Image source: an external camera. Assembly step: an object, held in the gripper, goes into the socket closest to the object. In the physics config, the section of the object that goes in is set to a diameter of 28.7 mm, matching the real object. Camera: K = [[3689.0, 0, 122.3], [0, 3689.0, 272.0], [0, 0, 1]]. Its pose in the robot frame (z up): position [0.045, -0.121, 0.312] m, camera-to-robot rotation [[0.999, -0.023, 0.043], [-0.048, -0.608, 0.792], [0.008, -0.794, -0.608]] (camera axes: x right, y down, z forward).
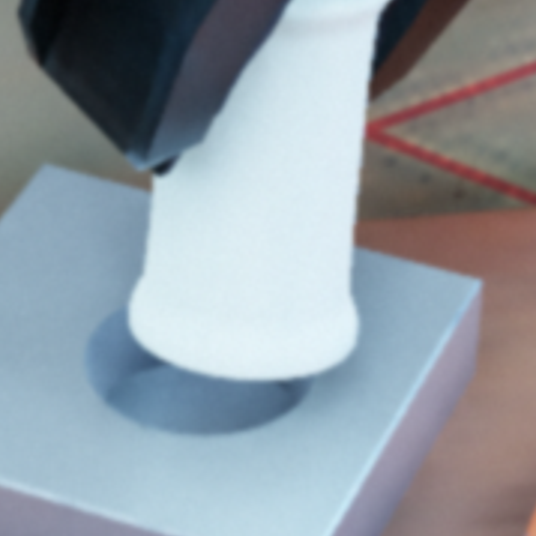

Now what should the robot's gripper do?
Swing the object's tail end 2.9° to the left and 12.8° nearer to the camera, pivoting on its bottom. Move the object 5.1 mm to the left and 3.6 mm further from the camera. Then push it straight in.
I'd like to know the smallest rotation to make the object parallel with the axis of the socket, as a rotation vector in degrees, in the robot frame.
[12, -4, 0]
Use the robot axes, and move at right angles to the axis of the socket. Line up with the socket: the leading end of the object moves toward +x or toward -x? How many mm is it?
4.8 mm -x
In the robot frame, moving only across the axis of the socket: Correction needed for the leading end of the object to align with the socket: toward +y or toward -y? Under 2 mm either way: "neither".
+y
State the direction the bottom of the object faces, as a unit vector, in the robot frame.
[-0.07, -0.22, -0.97]
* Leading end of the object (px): x=242, y=332
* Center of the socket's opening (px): x=200, y=360
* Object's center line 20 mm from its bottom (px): x=255, y=186
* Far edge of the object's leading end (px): x=241, y=284
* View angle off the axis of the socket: 51.2°
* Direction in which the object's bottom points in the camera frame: [-0.07, 0.91, 0.42]
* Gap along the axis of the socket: 7.7 mm
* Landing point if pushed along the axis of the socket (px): x=240, y=379
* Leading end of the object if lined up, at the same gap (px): x=201, y=313
